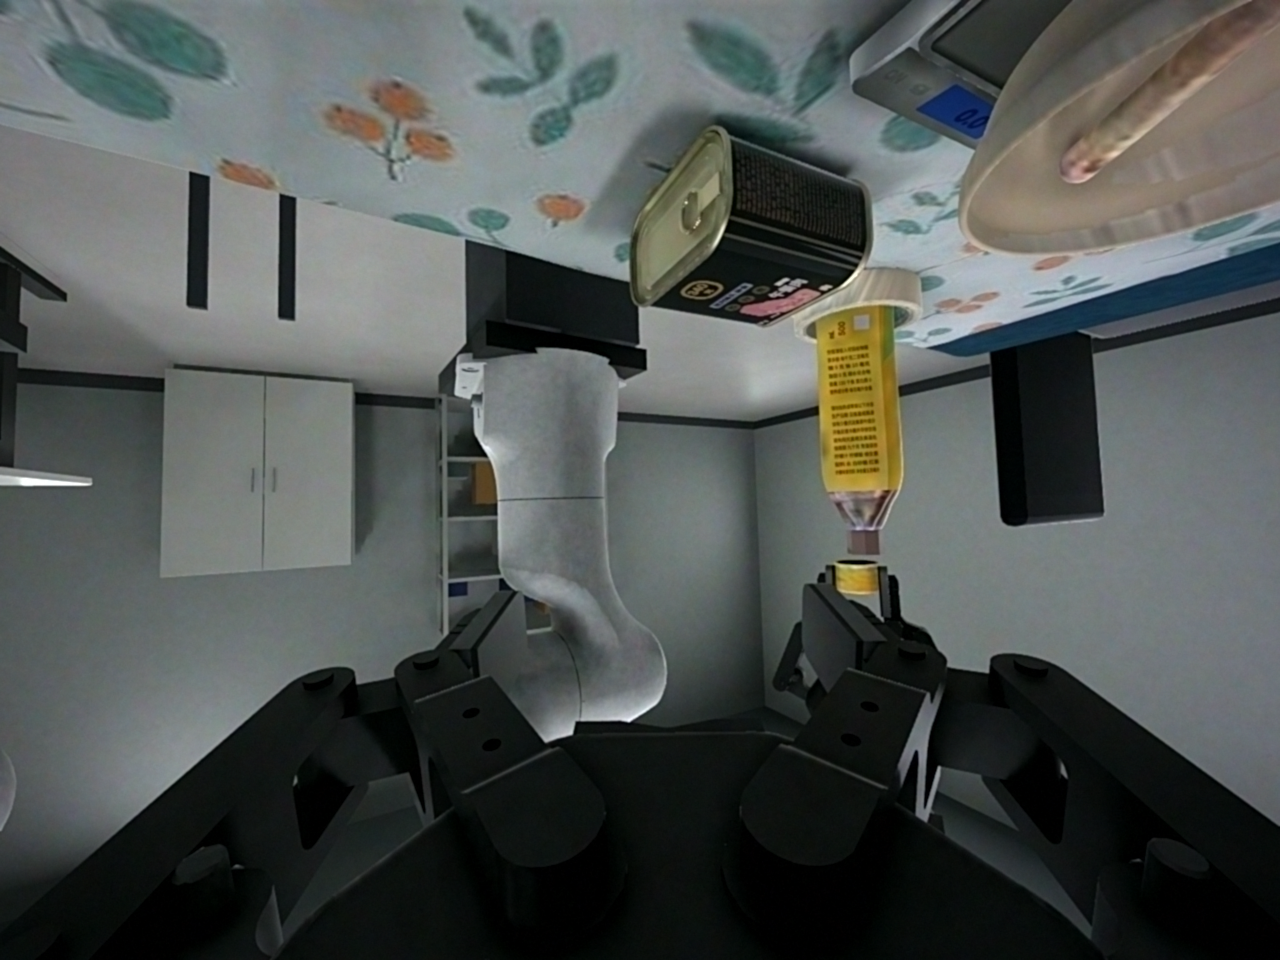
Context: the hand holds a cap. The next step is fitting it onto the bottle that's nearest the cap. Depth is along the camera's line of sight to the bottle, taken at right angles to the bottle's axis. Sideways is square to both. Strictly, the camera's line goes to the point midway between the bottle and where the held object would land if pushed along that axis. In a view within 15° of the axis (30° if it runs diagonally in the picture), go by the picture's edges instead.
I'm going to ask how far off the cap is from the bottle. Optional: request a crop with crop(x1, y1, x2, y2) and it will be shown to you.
crop(810, 510, 910, 610)
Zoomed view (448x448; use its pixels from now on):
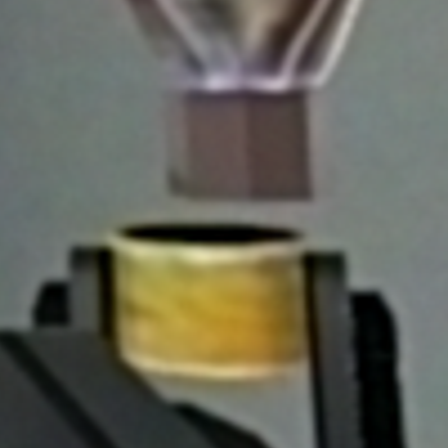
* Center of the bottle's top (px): x=251, y=195
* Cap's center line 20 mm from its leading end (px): x=213, y=347
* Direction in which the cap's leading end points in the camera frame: [-0.04, -1.00, 0.04]
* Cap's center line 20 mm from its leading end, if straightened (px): x=212, y=347
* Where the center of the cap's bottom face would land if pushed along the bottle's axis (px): x=204, y=193
